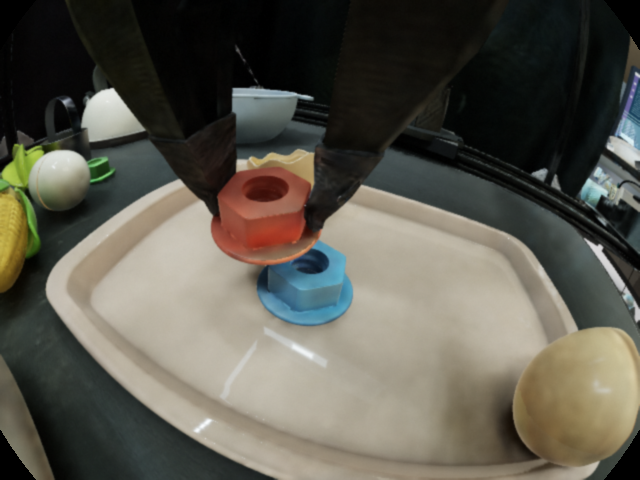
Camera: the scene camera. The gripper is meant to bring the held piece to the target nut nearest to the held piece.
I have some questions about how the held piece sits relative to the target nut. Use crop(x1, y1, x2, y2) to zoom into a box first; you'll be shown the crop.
crop(140, 110, 380, 350)
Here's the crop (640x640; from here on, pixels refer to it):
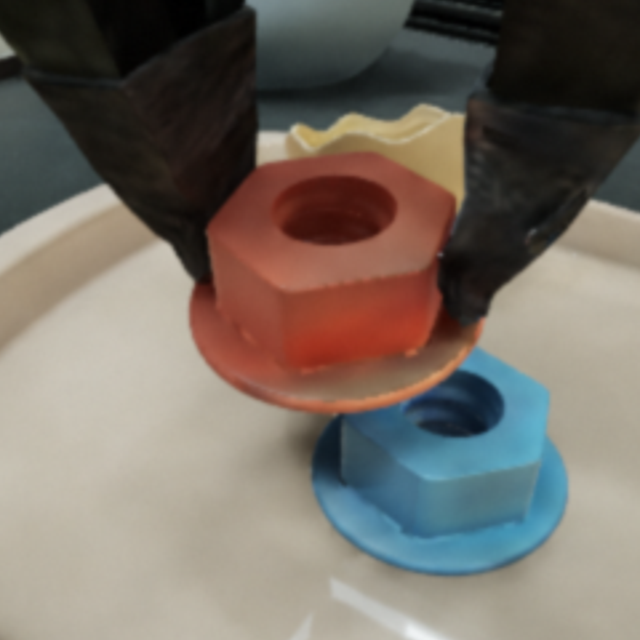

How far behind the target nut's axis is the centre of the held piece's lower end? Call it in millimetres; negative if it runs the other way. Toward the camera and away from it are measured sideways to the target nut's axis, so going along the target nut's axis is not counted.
3.2

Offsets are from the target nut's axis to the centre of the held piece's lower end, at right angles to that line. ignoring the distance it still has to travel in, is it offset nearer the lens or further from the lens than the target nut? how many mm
further from the lens, 3.2 mm

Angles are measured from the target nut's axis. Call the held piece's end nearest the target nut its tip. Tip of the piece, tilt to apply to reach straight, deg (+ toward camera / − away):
10°

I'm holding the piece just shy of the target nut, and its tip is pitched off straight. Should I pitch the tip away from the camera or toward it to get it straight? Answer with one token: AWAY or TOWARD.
TOWARD

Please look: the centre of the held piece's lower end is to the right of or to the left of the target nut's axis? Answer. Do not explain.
Left

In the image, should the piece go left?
No

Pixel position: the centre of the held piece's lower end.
(337, 302)

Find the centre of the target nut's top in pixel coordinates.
(451, 400)

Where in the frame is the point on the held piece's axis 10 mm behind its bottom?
(334, 232)

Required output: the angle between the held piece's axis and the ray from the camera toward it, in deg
49°

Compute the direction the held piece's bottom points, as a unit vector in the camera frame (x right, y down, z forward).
[-0.11, 0.71, 0.70]

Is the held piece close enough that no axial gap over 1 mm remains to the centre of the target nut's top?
No

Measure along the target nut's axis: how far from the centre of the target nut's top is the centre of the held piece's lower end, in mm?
10.3 mm

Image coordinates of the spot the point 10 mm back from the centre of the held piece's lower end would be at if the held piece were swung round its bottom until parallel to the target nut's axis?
(340, 224)

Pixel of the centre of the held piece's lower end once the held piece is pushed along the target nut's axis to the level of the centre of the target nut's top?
(335, 373)
